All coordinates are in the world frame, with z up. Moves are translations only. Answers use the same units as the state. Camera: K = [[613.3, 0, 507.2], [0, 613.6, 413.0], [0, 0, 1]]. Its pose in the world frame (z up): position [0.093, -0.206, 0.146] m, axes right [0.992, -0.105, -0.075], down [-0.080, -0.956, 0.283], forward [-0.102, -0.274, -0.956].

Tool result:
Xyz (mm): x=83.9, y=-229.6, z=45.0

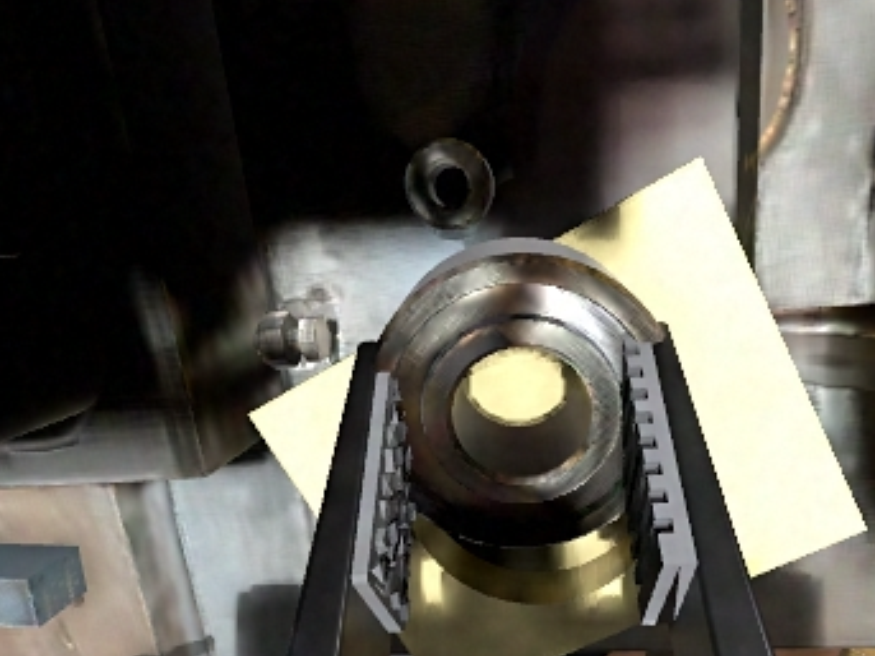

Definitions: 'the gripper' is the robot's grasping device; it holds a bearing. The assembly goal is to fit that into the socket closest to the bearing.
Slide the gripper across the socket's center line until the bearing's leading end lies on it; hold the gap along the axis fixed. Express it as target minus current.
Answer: x=0.0, y=-25.4, z=0.0
